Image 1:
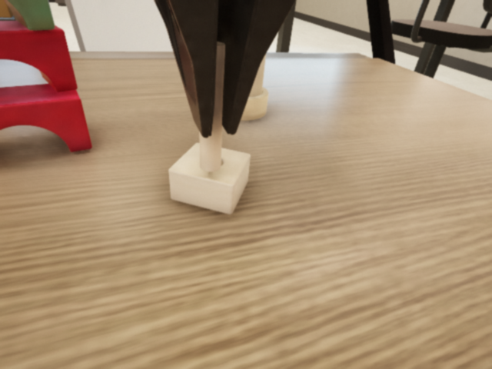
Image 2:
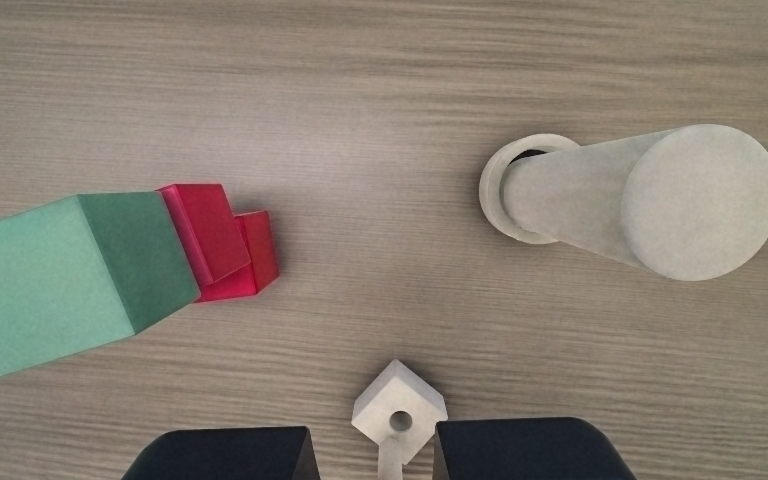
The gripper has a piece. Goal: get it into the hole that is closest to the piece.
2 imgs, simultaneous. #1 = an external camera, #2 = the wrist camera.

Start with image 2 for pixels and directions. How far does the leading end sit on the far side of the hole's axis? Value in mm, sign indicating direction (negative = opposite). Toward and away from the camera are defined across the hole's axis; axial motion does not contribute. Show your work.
Image 2: leading end at (389,448), hole at (400,422)
Image 1: leading end at (210,167), hole at (213,161)
Let g be the gap along the axis, d the offset away from image 2's camera, and s the offset to the right in image 2
s ≈ -4.7 mm
In image 2 it looks 9.5 mm out along the axis: 0.55 g + 0.83 d + 0.02 s = 9.5
In image 1 it looks -2.5 mm out along the axis: 0.86 g - 0.48 d + 0.17 s = -2.5
Solving: g = 3.3 mm, d = 9.4 mm
Answer: 9.4

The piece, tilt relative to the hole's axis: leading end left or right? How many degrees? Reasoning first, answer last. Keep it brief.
Leading end at (389,448)
10 mm back along its center line: (390,464)
If it were straight, that would be at (389,465)
The difference has a component of 0.4 px right
At about 2.6 px/mm, that's 0.4 / 2.6 = 0.2 mm
Its rear end leans asin(0.2 / 10) = 1° that way, so its leading end points left
Answer: Left, 1°

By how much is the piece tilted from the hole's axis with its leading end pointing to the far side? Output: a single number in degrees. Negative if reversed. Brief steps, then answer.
Leading end at (389,448)
10 mm back along its center line: (390,464)
If it were straight, that would be at (389,465)
The difference has a component of 1.0 px to the near side
At about 2.35 px/mm, that's 1.0 / 2.35 = 0.4 mm
Its rear end leans asin(0.4 / 10) = 2° that way, so its leading end points to the far side
Answer: 2
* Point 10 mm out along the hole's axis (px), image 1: (213,141)
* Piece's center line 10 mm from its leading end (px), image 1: (210,145)
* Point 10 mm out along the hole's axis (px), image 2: (401,437)
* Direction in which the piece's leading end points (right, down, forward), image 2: [0.01, -0.10, 0.99]
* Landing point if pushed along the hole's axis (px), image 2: (389,442)
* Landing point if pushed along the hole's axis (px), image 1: (210,173)

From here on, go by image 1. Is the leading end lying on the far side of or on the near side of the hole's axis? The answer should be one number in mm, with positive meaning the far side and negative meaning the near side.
-10.4
